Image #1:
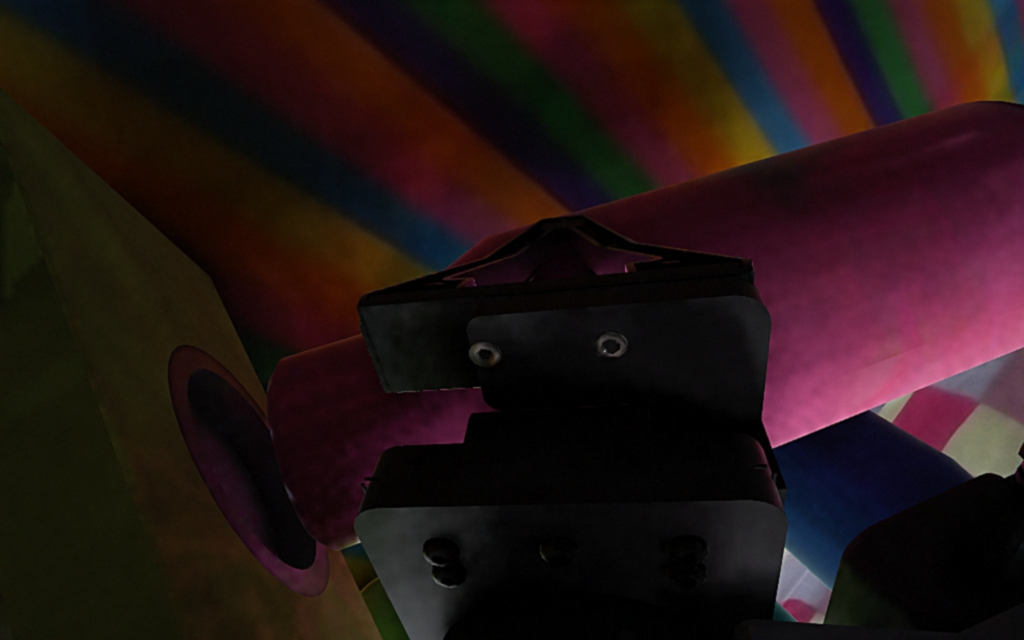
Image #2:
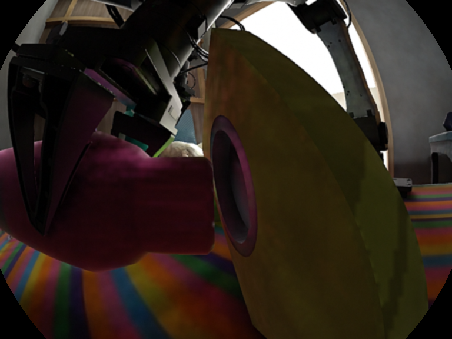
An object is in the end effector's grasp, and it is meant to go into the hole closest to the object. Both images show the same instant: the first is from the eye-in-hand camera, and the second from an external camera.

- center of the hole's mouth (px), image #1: x=257, y=465
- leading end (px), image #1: x=300, y=455
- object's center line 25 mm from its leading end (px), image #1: x=380, y=428
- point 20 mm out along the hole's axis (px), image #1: x=325, y=426
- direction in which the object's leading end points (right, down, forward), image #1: [-0.94, 0.30, -0.18]
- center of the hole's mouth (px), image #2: x=225, y=187
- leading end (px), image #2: x=212, y=205
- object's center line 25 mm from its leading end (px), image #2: x=172, y=205
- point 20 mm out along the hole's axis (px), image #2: x=188, y=194
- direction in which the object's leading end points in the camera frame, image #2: [0.99, -0.01, 0.11]
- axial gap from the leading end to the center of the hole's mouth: 6.6 mm
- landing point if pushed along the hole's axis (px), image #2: x=222, y=203
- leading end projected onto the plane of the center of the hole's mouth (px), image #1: x=279, y=467
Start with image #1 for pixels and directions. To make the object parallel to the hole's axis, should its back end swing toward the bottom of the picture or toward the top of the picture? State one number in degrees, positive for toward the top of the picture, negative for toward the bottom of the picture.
12
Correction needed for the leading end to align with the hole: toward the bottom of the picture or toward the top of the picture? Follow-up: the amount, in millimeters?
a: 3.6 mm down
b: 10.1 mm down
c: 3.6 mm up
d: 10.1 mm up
c
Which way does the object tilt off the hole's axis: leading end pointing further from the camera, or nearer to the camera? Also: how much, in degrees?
1 degree further
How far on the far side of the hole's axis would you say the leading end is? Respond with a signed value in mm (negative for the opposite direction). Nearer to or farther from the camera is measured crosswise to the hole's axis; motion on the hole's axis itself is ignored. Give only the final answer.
18.2
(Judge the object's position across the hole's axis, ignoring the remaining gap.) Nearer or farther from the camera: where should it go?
nearer
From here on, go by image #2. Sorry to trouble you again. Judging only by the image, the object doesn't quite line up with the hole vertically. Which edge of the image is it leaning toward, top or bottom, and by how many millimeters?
Bottom, 8.6 mm
